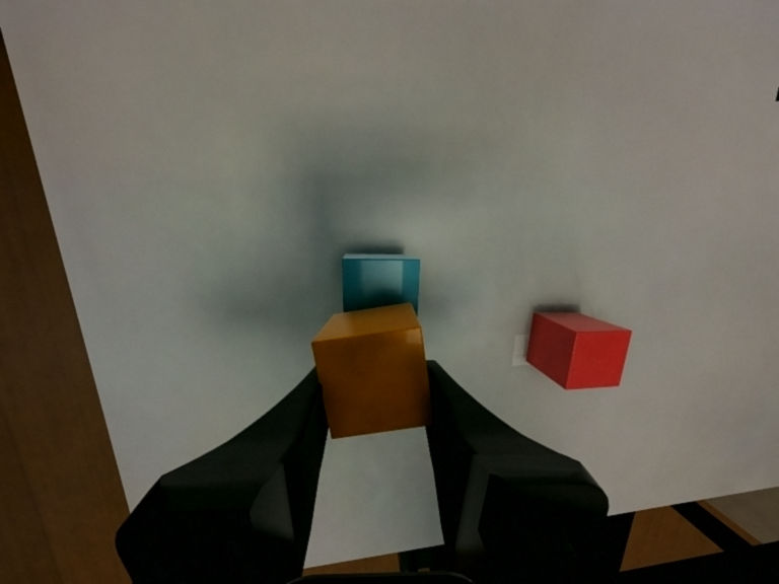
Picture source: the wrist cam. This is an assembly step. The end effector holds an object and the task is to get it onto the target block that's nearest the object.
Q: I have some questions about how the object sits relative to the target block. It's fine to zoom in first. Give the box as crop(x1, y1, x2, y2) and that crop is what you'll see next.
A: crop(250, 190, 510, 450)
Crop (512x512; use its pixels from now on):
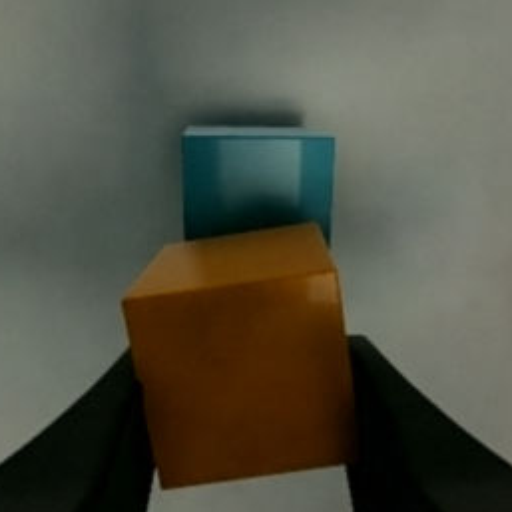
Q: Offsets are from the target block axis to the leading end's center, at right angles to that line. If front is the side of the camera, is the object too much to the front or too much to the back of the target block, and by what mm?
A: Too much to the back, 22.3 mm.
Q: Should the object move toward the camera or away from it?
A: toward
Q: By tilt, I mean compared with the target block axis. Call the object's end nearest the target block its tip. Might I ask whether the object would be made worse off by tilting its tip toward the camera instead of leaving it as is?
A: No
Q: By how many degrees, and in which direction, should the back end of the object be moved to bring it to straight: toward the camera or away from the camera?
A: 4°, away from the camera
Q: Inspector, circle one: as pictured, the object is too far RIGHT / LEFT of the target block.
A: Left
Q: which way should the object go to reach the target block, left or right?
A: right
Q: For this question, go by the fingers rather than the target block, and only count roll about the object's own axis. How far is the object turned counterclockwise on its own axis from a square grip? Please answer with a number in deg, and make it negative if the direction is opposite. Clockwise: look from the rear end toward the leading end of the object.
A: +10
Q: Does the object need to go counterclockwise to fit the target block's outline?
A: No
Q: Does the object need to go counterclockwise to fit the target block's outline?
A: No
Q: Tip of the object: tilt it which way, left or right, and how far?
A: 7° to the left
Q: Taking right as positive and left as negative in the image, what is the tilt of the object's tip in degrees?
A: 7°
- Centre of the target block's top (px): x=259, y=211
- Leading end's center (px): x=252, y=304
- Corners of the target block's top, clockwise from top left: x=180, y=134, x=336, y=136, x=330, y=280, x=183, y=285
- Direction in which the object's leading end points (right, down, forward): [-0.01, -0.17, 0.98]
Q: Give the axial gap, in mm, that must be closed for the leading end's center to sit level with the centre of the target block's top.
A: Unclear when looking along the axis: roughly 0 to 12 mm. A side view would help.
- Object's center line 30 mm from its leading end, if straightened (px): x=266, y=363
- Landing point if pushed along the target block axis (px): x=250, y=296
